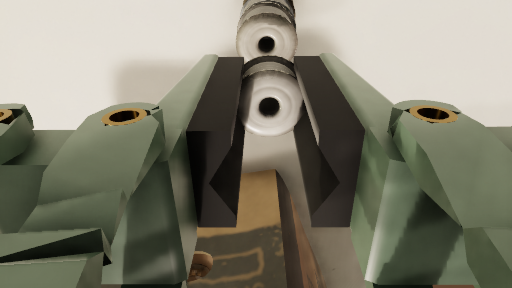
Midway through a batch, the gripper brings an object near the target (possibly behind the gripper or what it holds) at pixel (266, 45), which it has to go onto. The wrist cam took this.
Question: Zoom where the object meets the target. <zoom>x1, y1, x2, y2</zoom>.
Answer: <zoom>190, 0, 380, 190</zoom>
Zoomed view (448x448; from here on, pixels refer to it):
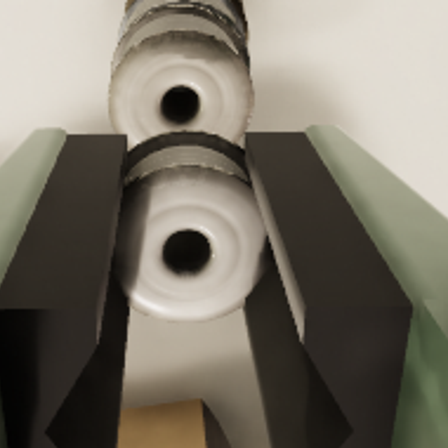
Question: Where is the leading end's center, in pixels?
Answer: (185, 207)
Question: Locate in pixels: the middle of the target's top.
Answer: (180, 106)
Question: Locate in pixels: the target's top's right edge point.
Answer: (255, 101)
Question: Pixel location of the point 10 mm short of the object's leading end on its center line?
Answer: (186, 245)
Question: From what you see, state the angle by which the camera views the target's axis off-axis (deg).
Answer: 24.6°
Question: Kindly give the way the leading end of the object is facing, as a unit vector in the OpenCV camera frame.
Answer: [0.01, -0.60, 0.80]
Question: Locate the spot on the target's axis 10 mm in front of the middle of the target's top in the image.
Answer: (182, 137)
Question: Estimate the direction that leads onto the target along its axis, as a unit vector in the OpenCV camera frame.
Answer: [0.01, -0.66, 0.75]
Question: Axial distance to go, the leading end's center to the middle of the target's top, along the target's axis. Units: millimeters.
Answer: 22 mm
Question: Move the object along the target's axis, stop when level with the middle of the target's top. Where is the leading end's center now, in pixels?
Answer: (182, 132)
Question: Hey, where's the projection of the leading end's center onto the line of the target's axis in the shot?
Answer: (183, 178)
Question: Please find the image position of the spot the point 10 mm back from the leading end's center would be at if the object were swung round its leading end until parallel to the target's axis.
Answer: (187, 250)
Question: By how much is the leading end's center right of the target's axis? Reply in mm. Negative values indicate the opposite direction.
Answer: 0
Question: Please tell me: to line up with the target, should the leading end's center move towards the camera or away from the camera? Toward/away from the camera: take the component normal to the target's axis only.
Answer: Towards
